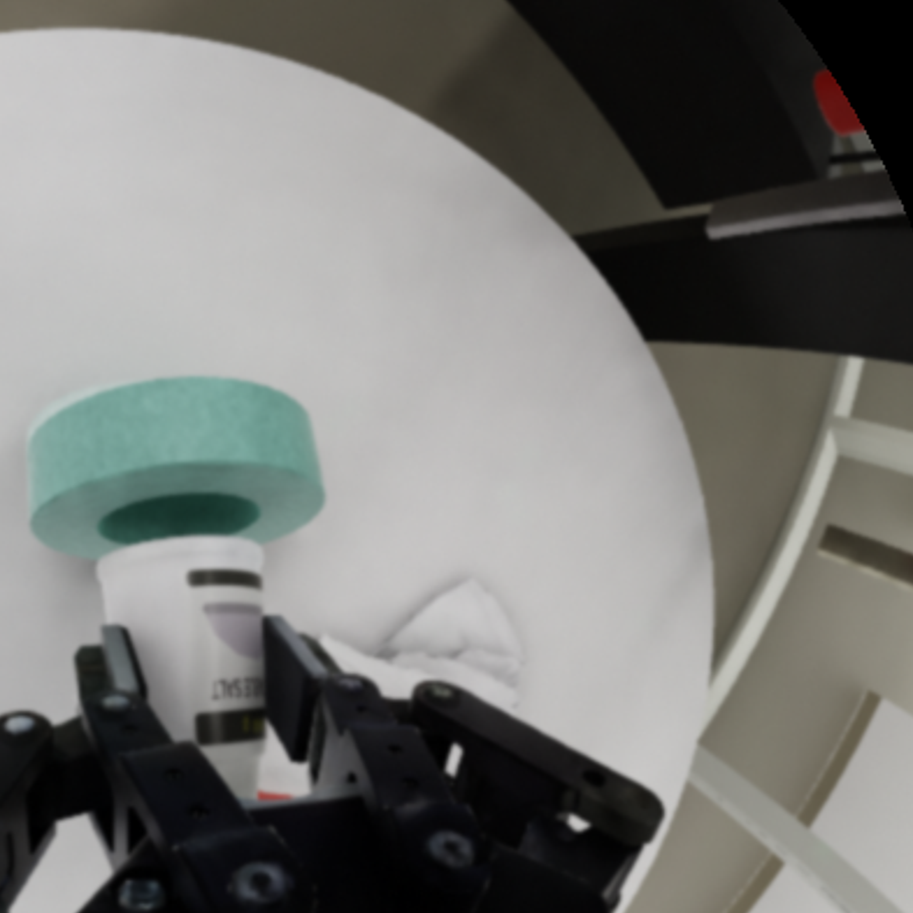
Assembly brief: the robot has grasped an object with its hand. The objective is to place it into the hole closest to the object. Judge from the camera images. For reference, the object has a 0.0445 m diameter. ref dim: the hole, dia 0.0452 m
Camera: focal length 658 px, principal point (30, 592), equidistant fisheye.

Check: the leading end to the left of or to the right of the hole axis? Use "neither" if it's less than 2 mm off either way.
neither
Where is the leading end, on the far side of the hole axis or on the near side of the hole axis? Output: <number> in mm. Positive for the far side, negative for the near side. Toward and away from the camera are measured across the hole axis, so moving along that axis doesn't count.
-2.5
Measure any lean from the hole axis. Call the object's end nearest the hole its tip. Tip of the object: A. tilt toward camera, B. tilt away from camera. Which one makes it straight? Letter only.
B
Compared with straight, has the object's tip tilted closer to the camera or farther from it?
Closer to the camera.
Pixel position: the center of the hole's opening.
(179, 522)
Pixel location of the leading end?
(179, 555)
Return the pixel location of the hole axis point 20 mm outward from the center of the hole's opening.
(186, 594)
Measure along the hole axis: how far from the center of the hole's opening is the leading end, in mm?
9.9 mm
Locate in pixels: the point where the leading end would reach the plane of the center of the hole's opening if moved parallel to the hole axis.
(175, 520)
